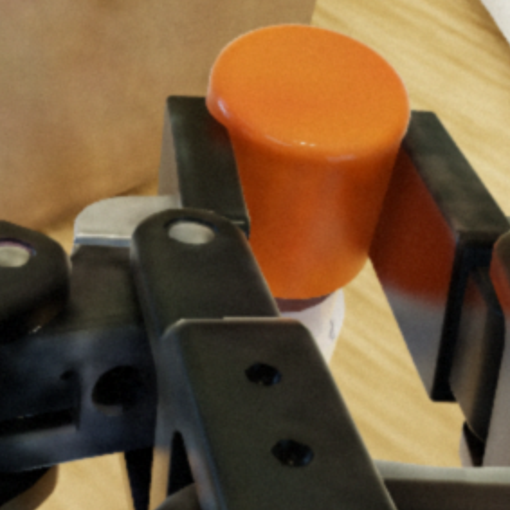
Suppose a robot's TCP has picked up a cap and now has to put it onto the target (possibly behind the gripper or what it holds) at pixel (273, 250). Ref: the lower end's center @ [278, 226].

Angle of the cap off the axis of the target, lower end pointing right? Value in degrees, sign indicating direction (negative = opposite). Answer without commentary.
0
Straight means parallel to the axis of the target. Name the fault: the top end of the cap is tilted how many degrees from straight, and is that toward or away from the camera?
5 degrees away from the camera
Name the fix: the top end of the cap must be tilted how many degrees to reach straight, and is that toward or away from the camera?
5 degrees toward the camera
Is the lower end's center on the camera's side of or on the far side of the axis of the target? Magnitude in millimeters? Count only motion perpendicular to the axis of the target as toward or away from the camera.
camera's side, 0.1 mm
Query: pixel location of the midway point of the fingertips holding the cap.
[292, 166]
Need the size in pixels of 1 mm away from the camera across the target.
5.5
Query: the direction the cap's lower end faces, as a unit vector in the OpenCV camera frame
[-0.06, 0.77, 0.64]
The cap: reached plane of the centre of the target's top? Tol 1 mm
no
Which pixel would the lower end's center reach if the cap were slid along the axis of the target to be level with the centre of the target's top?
[272, 250]
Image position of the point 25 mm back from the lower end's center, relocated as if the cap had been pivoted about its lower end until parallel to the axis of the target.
[306, 110]
